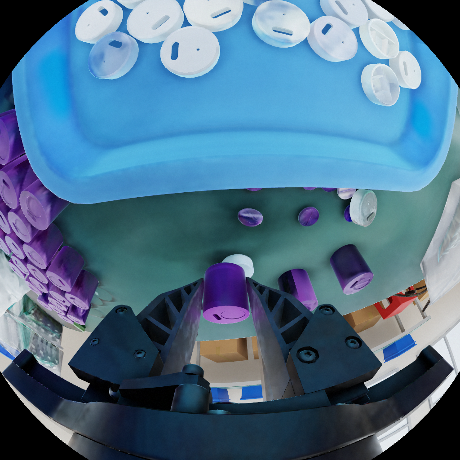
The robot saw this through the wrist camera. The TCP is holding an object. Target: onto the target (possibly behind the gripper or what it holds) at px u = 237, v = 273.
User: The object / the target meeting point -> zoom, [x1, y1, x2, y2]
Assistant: [160, 230, 280, 350]
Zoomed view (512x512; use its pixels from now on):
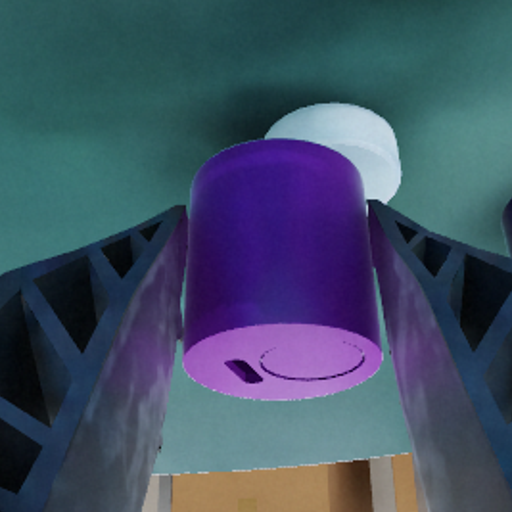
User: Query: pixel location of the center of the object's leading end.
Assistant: (277, 191)
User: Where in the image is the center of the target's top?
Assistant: (332, 185)
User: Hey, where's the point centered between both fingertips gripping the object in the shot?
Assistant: (279, 251)
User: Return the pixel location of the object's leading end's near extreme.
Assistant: (272, 137)
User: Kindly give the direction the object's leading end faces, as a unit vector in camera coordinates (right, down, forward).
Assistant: [-0.04, -0.65, 0.76]
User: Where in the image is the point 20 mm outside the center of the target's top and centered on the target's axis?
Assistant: (340, 290)
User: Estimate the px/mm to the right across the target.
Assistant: 6.1
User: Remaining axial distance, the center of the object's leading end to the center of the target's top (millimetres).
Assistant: 3 mm
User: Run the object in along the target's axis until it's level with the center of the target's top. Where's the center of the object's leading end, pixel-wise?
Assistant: (277, 176)
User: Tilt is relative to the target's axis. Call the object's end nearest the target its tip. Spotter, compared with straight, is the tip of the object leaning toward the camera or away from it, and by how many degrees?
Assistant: Toward the camera, 2°
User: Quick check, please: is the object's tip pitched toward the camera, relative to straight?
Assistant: Yes
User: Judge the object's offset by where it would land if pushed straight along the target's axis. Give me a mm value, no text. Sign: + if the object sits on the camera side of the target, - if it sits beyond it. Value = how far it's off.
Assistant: 3
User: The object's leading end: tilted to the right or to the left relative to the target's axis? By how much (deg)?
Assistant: 0 degrees
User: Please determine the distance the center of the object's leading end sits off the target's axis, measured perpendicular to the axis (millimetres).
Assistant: 9 mm
